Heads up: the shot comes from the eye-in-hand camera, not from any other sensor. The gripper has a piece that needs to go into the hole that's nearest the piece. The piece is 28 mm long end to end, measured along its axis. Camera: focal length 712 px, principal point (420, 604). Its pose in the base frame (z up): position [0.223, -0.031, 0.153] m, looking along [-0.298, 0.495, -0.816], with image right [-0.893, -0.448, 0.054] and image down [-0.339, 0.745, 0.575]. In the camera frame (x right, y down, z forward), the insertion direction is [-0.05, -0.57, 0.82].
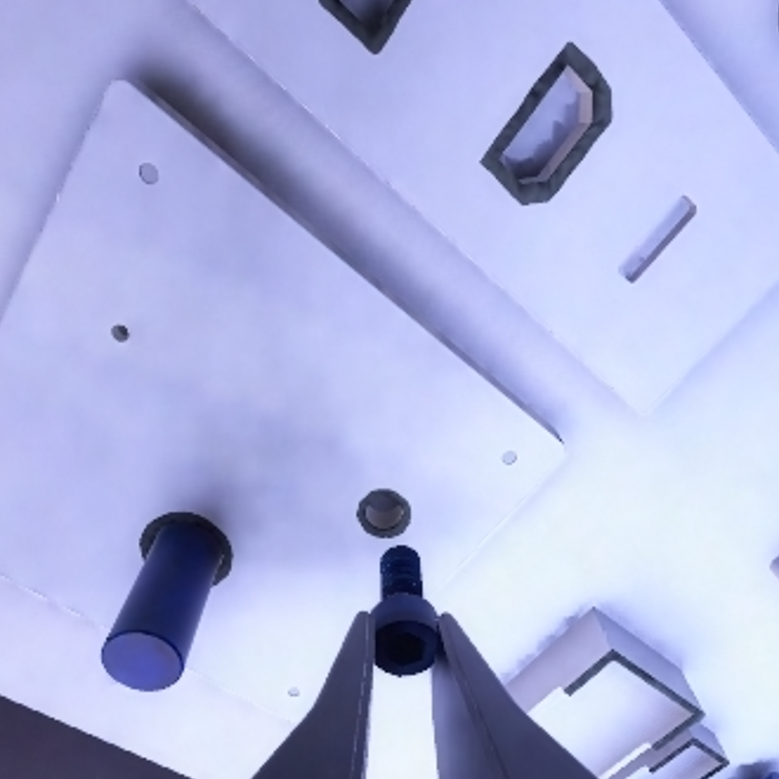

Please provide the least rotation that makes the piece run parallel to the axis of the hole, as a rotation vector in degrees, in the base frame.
[1, 0, 0]

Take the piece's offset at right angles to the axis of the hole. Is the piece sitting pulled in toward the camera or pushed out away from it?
Pulled in toward the camera, 5.8 mm.

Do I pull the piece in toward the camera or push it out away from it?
Push it out away from the camera, 5.8 mm.

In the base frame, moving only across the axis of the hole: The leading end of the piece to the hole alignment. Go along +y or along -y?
+y

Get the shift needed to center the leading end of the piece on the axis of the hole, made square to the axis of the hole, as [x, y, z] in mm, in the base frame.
[0.0, 6.6, 0.0]
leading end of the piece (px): (400, 560)
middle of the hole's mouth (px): (384, 514)
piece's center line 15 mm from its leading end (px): (402, 604)
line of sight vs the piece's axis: 32°
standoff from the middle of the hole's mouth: 3.09 cm
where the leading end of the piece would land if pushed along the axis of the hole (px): (396, 492)
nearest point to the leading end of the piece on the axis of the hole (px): (386, 585)
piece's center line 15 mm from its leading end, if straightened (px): (402, 603)
